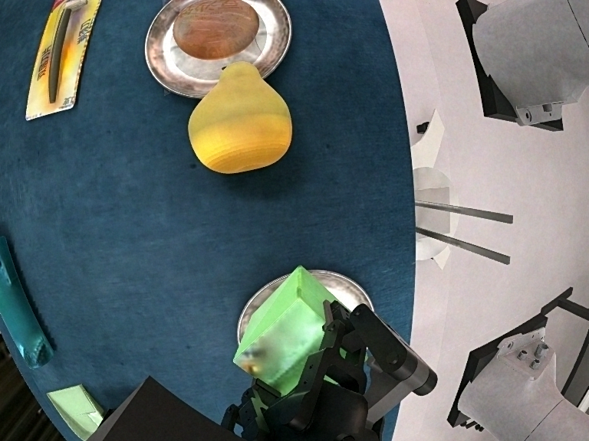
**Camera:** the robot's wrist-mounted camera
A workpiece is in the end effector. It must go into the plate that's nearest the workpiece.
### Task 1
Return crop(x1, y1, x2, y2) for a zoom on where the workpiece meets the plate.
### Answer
crop(150, 141, 450, 441)
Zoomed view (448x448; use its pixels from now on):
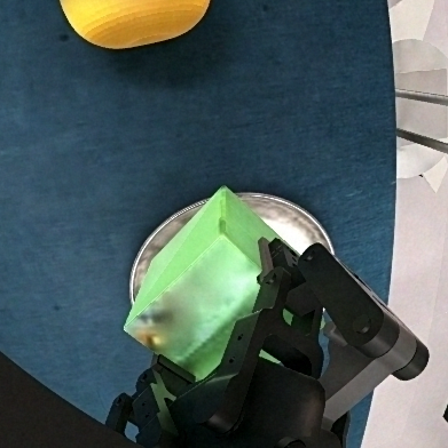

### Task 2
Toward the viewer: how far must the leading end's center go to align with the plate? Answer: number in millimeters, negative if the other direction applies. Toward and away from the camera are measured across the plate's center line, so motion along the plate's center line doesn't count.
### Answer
-30.1

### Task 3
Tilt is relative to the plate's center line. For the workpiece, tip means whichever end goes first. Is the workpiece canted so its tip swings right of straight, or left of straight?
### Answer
Right

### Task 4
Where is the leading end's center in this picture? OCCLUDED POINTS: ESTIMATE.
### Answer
[227, 259]

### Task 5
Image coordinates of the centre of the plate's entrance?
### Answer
[237, 291]

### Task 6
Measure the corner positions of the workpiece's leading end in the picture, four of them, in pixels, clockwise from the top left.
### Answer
[147, 256], [224, 184], [306, 259], [229, 322]

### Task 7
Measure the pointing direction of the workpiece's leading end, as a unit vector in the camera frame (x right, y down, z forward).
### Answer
[0.01, -0.15, 0.99]

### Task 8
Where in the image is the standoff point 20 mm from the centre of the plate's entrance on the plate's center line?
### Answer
[243, 309]

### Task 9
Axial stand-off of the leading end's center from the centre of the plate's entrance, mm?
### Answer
7.0 mm

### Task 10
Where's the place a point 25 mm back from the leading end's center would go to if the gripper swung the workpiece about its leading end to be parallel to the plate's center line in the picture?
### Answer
[234, 281]

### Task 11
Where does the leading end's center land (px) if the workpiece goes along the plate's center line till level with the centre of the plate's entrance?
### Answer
[225, 254]
